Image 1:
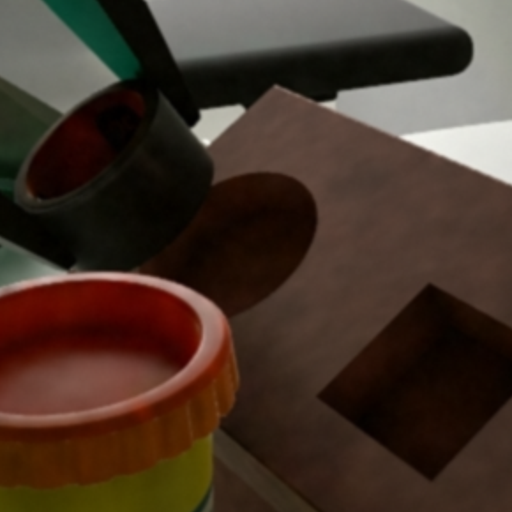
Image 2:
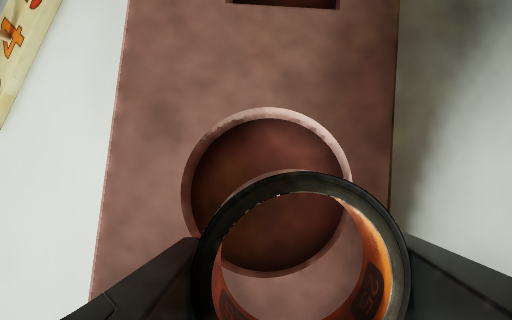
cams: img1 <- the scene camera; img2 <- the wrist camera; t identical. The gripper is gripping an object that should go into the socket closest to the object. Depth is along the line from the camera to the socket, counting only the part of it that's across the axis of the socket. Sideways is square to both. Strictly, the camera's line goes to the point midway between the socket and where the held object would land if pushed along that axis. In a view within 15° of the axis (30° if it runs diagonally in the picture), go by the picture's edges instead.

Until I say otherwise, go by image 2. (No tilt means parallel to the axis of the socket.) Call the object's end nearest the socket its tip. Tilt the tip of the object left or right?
Right
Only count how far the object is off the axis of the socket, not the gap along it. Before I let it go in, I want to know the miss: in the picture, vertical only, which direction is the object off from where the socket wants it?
Down
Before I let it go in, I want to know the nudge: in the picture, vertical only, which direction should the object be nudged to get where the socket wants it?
Up
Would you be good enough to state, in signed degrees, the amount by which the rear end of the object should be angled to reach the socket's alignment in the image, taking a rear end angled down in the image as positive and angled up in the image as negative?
-7.4°
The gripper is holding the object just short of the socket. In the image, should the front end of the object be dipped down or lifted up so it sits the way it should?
down
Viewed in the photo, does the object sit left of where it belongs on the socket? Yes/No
No
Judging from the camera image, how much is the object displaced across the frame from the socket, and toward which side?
7.3 mm toward the right
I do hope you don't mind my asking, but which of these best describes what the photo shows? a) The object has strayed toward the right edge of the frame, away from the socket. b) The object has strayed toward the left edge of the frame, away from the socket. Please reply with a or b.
a
